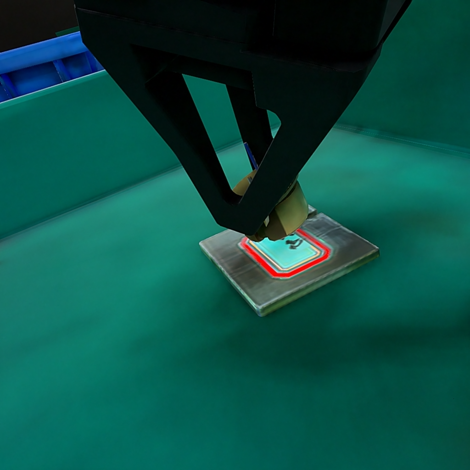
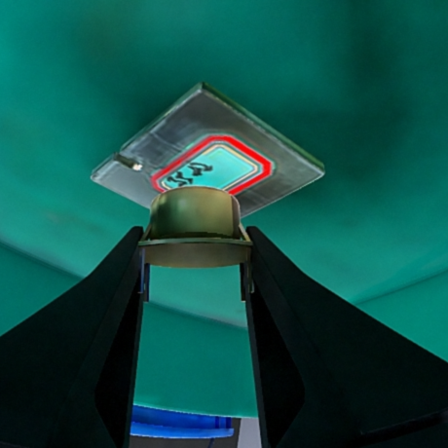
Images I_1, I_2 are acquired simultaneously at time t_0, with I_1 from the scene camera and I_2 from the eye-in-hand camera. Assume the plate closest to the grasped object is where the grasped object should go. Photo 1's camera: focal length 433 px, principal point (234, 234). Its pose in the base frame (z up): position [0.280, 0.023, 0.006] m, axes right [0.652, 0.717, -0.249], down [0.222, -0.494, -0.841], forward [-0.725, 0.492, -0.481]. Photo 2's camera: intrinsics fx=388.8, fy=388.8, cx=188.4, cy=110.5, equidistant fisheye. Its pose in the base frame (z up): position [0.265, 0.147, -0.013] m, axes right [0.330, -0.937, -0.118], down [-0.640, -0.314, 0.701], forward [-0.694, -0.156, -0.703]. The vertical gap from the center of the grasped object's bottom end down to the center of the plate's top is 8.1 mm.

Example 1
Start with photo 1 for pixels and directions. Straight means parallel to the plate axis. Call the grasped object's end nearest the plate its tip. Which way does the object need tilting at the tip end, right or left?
Left
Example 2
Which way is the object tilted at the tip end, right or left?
Right
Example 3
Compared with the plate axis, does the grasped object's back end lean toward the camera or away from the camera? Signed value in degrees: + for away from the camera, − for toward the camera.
-1.9
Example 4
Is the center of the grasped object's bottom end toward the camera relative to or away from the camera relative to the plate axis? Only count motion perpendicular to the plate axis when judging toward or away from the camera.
away
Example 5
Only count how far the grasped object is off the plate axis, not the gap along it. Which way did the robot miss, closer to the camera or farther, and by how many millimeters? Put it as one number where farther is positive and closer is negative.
+1 mm
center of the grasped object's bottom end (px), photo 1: (278, 224)
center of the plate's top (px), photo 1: (281, 243)
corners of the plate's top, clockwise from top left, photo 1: (197, 241), (297, 196), (386, 245), (258, 311)
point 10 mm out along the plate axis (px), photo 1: (276, 221)
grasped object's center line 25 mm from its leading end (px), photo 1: (252, 169)
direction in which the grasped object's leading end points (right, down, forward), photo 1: [0.42, 0.77, 0.48]
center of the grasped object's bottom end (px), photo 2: (194, 200)
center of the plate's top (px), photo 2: (200, 179)
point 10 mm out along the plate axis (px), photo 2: (197, 206)
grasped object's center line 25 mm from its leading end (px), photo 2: (195, 282)
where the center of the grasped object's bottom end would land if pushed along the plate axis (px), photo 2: (197, 179)
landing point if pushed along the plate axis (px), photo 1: (282, 241)
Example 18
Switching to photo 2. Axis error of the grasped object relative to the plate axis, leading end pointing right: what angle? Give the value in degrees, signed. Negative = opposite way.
-7.2
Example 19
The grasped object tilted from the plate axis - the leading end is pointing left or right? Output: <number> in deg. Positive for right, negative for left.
-7.2
